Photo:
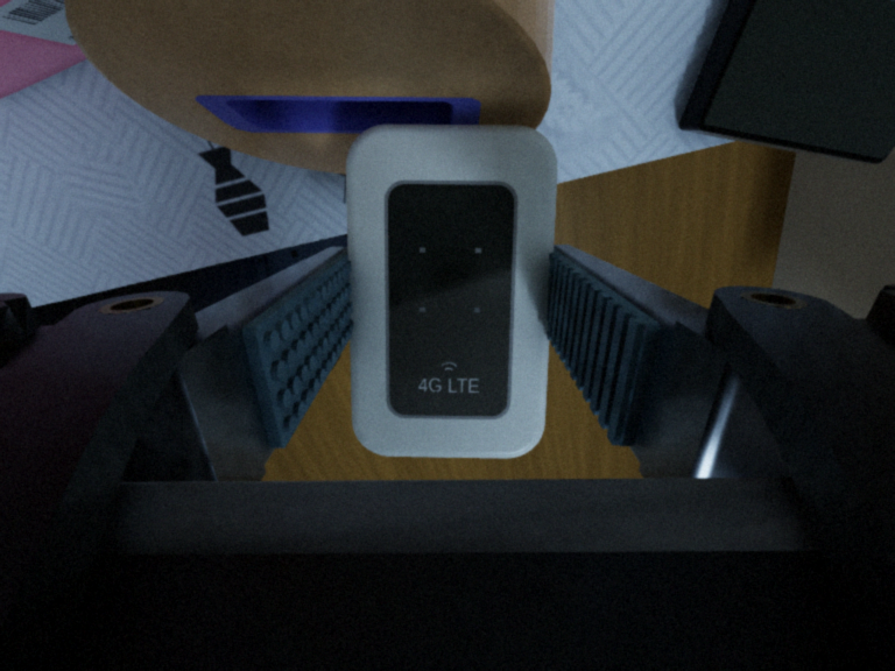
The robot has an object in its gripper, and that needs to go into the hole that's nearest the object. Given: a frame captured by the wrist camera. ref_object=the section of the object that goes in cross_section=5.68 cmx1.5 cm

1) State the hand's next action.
Move the object 28.9 mm to the left and 4.3 mm further from the camera. Then slide it straight in.
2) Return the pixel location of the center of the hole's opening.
(346, 116)
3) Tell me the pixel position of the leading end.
(452, 132)
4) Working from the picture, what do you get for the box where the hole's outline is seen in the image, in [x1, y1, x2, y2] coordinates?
[231, 99, 453, 131]
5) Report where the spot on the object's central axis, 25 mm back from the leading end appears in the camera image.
(450, 225)
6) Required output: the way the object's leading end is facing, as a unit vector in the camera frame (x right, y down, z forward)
[0.01, -0.99, -0.13]
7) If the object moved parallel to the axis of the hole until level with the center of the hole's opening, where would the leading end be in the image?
(452, 117)
